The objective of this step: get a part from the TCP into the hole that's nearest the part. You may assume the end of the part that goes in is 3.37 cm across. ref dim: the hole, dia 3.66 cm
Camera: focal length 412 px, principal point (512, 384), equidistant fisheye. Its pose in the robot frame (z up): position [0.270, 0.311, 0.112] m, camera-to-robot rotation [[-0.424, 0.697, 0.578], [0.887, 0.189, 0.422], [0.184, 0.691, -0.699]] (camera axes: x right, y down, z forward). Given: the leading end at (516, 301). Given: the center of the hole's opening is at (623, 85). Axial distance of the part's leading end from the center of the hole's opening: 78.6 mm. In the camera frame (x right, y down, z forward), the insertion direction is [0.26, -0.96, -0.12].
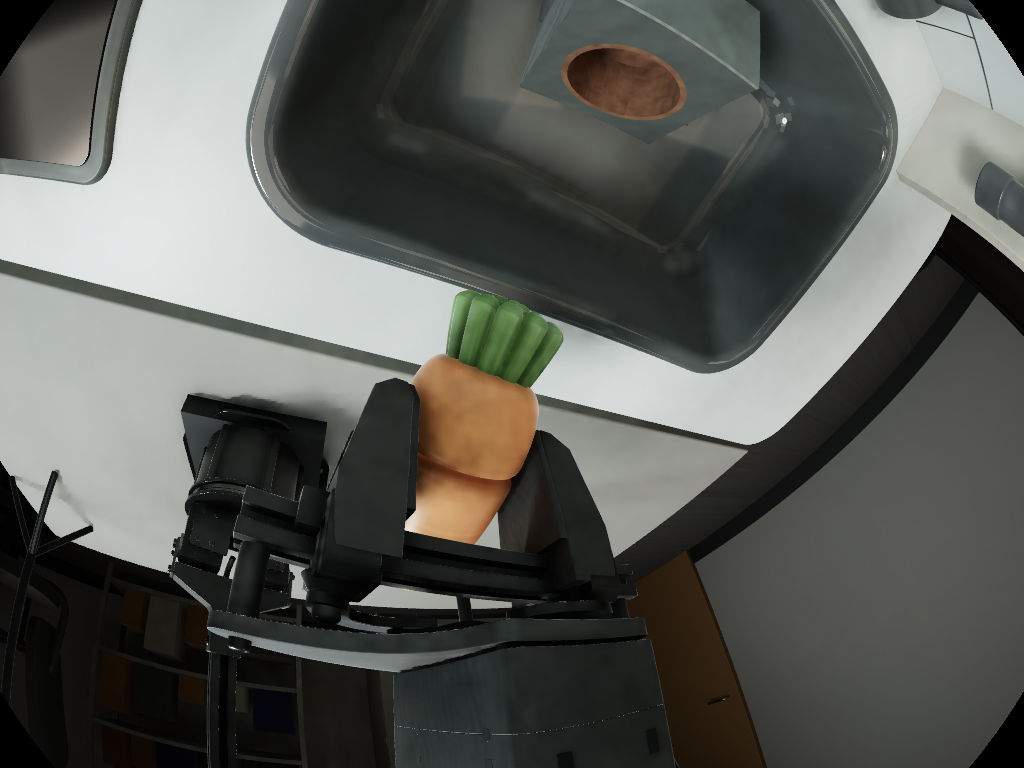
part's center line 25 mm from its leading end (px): (481, 386)
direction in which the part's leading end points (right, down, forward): [0.39, -0.92, -0.07]
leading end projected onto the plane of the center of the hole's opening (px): (582, 69)
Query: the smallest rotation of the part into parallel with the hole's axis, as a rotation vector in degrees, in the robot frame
[-4, -1, 7]
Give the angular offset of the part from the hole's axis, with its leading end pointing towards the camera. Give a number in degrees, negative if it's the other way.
-3
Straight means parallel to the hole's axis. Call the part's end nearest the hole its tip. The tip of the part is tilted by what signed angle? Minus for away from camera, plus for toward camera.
-3°
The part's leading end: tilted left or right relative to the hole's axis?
right
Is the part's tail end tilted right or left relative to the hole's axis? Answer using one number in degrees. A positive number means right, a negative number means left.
-8
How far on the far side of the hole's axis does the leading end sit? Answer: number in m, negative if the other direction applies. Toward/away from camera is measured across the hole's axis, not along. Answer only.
-0.0029
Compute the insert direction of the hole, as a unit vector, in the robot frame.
[-0.85, 0.00, -0.53]
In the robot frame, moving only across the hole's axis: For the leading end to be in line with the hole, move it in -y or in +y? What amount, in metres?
0.0136 m +y
